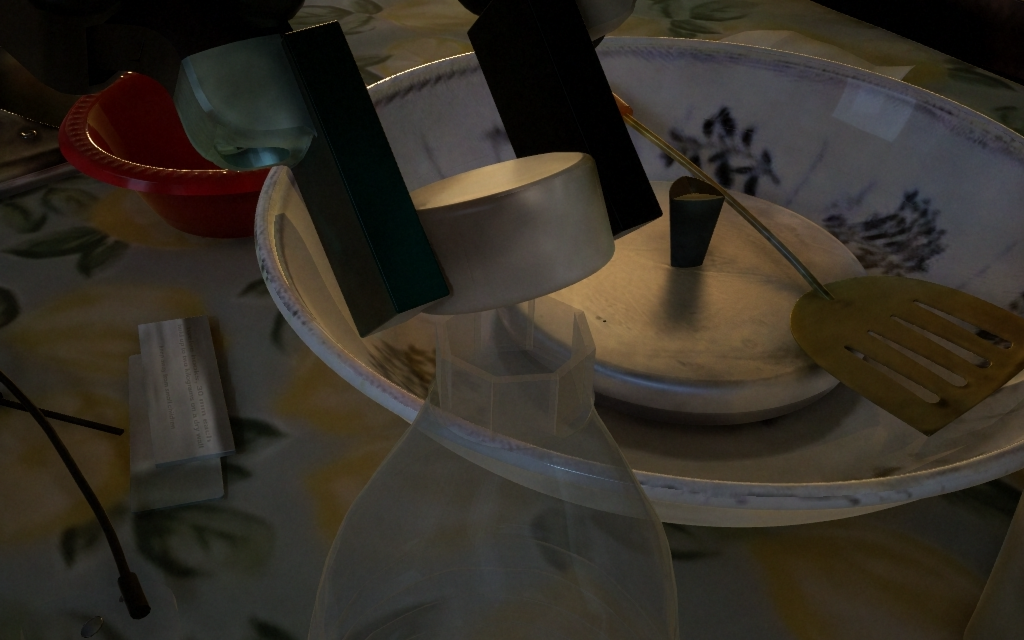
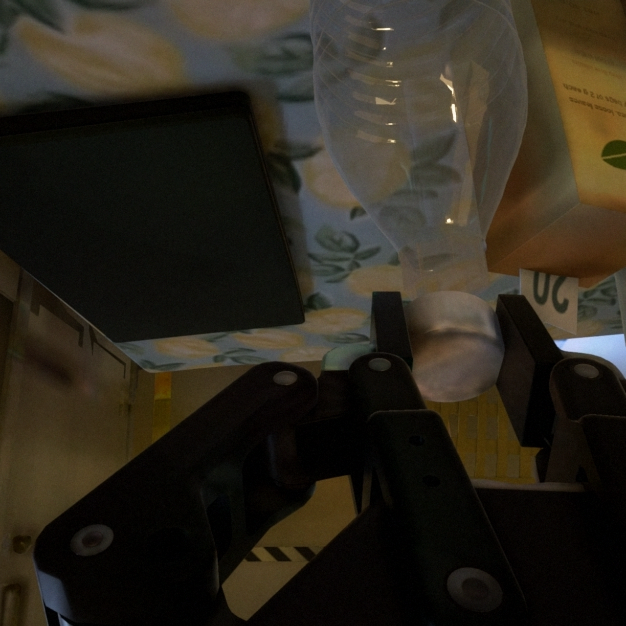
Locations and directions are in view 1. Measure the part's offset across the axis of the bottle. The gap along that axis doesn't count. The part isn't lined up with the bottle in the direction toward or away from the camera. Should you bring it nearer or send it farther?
Farther

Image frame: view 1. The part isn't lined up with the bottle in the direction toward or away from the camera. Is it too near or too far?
Too near

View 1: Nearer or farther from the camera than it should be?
nearer

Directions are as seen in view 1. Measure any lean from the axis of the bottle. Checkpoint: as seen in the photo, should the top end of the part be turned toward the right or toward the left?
right

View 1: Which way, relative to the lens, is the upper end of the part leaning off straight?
Away from the lens
